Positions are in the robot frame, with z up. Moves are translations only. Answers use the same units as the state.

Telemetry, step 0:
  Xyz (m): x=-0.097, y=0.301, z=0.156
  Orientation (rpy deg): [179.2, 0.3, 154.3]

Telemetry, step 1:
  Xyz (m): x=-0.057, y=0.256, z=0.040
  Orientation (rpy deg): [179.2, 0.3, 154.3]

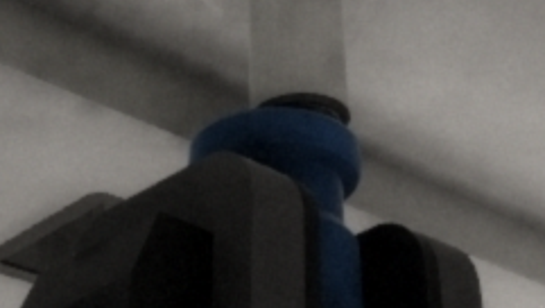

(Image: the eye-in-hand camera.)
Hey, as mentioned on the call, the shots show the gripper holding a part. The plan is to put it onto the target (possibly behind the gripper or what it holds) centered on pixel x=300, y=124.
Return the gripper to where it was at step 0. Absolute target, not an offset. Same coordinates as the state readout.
x=-0.097, y=0.301, z=0.156

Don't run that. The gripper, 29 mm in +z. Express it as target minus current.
x=0.000, y=0.000, z=0.029
